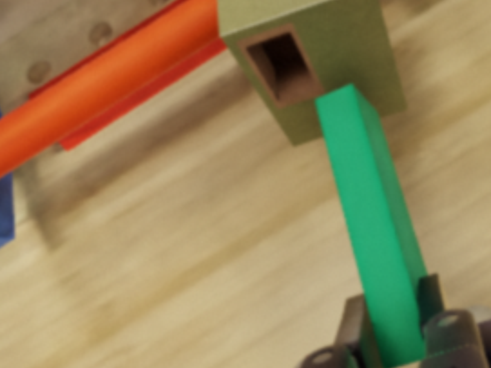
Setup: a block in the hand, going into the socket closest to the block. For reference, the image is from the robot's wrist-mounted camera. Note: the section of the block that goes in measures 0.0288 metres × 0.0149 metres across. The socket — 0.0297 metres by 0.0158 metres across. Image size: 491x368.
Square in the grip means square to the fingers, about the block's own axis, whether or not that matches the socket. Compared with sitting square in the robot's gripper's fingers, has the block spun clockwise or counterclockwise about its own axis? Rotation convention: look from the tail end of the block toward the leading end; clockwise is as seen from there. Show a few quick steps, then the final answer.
Across its leading end, its midline runs from (329, 113) to (365, 98)
Square in the fingers, that would run from (328, 111) to (366, 99)
So it's rolled about 9° counterclockwise
So: Counterclockwise

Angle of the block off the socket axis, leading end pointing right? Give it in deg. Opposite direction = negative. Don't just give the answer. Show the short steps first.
Leading end at (347, 105)
50 mm back along its center line: (384, 234)
If it were straight, that would be at (378, 222)
The difference has a component of 5.0 px right
At about 3.08 px/mm, that's 5.0 / 3.08 = 1.6 mm
Its tail end leans asin(1.6 / 50) = 2° that way, so its leading end points left
So: -2

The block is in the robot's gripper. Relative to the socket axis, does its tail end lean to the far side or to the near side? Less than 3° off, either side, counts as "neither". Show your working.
If it were straight, the block would be seen about 49° from end-on
It's seen about 63° from end-on
Its tail end leans 63 - 49 = 14° to the far side, so its leading end points to the near side
So: Far side

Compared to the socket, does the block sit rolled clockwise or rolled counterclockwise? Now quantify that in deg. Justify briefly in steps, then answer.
Across its leading end, its midline runs from (329, 113) to (365, 98)
Matched to the socket, that would run from (328, 111) to (366, 99)
So it's rolled about 10° counterclockwise
So: Counterclockwise, 10°

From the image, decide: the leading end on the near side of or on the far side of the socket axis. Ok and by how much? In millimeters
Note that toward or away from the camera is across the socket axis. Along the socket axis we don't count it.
Far side, 16.3 mm

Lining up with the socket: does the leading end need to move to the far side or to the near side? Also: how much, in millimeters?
Near side, 16.3 mm
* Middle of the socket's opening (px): (284, 69)
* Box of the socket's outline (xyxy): [244, 31, 318, 102]
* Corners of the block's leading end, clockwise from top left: (313, 99), (351, 82), (377, 111), (344, 125)
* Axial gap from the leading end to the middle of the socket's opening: 8.2 mm
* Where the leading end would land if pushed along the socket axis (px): (343, 90)
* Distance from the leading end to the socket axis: 25.5 mm
